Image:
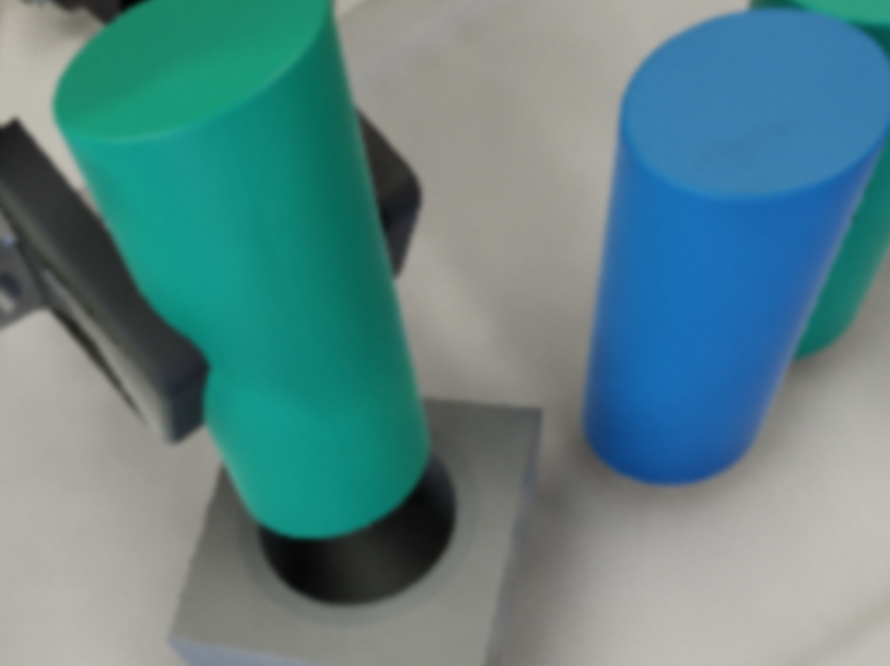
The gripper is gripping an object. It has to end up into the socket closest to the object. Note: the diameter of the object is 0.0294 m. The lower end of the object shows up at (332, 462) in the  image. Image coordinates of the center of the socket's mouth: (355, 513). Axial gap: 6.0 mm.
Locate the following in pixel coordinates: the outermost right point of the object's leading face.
(427, 428)
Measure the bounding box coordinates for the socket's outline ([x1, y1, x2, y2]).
[258, 427, 456, 604]
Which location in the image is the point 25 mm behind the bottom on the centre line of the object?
(284, 327)
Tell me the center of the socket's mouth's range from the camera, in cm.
14.6 cm
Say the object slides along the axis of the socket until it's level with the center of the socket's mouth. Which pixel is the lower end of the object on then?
(338, 483)
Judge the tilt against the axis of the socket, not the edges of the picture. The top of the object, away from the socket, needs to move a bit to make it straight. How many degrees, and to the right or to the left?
2° to the right
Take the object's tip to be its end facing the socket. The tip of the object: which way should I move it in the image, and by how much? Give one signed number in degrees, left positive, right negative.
2°
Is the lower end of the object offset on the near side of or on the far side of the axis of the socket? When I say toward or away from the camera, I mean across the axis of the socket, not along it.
far side
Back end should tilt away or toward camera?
toward
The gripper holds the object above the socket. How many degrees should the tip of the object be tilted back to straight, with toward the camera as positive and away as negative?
-12°
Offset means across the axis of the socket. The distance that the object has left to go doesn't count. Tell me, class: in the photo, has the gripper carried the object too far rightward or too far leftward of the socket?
It has carried it too far leftward.
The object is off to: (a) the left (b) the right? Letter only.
a
